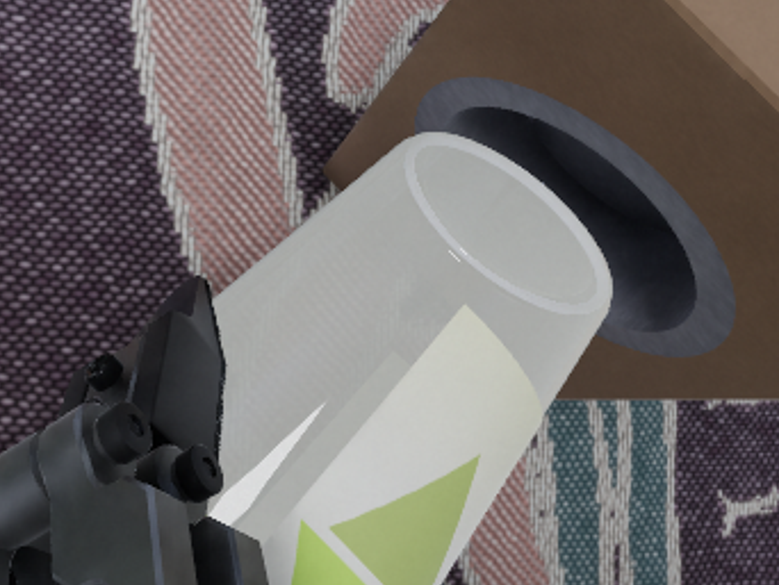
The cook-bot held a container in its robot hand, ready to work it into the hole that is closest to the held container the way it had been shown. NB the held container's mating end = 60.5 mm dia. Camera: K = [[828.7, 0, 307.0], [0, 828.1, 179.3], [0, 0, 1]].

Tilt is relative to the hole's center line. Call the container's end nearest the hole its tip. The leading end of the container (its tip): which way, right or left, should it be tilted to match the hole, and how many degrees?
Right, 3°
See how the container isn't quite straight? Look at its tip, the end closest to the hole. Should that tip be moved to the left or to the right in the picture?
Right
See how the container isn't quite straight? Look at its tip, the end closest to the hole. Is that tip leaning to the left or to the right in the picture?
Left
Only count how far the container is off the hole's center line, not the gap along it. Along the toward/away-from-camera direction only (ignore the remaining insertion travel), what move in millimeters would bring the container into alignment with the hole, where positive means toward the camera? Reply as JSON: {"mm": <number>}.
{"mm": 8}
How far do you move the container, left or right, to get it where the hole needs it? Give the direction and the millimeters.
9 mm right
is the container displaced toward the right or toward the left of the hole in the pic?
toward the left
